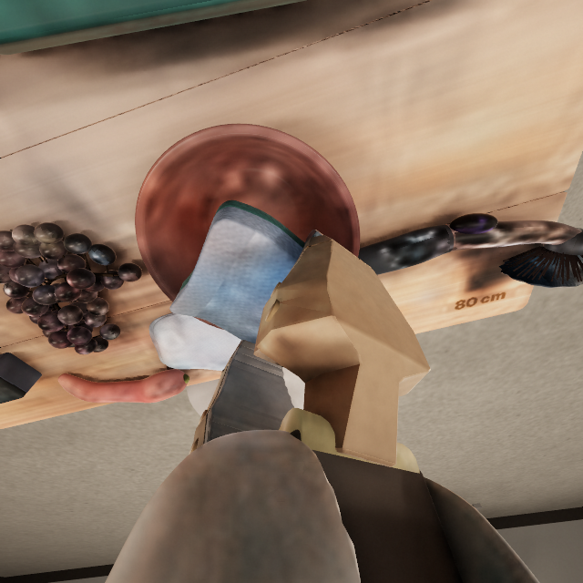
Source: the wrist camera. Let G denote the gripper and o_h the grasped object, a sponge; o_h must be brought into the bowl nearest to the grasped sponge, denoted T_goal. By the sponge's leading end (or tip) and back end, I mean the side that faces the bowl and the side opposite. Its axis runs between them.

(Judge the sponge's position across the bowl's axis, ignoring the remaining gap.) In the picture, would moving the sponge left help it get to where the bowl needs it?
Yes

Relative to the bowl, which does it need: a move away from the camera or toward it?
toward

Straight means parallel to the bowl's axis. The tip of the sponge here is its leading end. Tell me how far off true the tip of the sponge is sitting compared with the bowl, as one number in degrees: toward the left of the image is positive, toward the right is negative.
2°

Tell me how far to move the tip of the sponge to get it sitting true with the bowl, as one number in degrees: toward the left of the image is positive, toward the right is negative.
-2°
